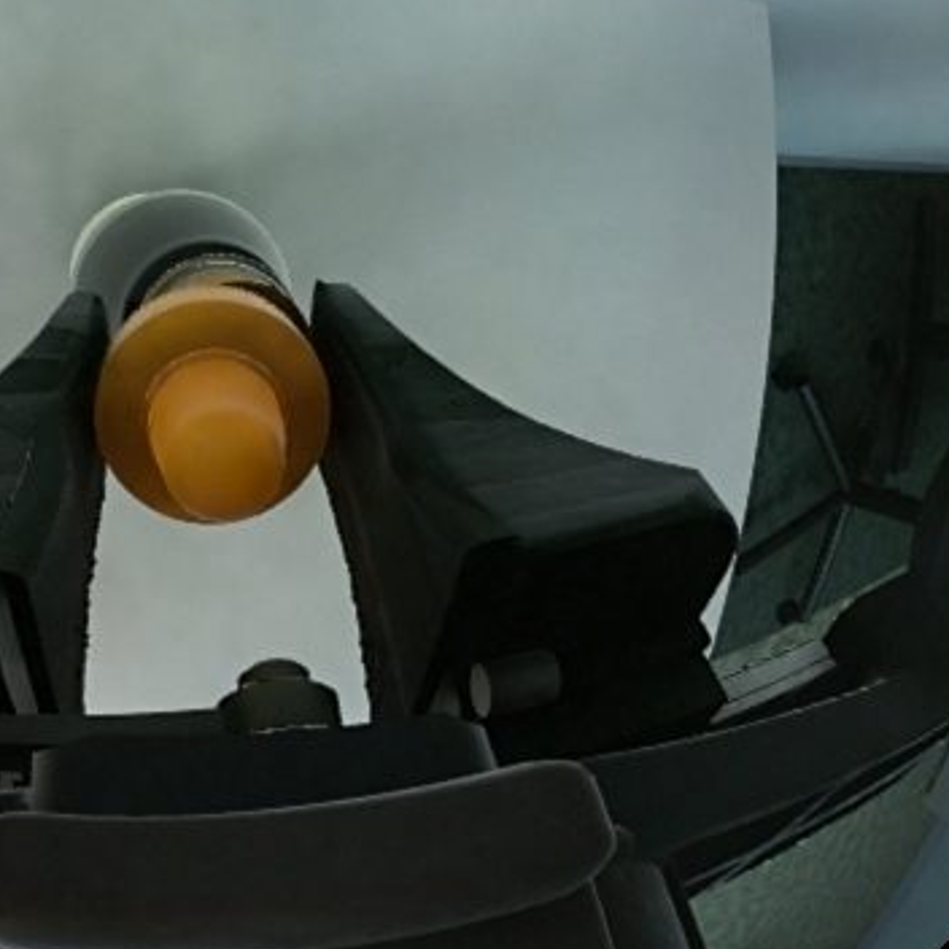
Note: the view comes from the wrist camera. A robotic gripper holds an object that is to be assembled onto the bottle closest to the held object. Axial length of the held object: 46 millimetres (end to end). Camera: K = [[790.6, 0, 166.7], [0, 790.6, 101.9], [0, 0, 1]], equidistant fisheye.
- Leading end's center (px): (207, 389)
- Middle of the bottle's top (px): (239, 356)
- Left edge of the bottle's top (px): (161, 359)
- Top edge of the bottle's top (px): (239, 280)
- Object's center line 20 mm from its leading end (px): (215, 419)
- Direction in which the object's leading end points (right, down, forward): [0.01, 0.17, 0.98]
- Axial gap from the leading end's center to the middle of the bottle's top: 12.7 mm
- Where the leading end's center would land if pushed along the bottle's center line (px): (194, 371)
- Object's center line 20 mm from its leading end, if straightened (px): (235, 428)
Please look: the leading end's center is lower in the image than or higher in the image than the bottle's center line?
Lower
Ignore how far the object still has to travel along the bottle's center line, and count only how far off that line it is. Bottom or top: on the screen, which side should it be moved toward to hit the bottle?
top
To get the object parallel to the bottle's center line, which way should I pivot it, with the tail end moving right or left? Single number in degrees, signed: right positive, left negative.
7
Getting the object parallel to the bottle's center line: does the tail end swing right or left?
Right
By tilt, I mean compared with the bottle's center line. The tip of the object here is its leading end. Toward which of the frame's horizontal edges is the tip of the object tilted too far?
Toward the bottom edge
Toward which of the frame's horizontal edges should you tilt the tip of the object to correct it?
Toward the top edge
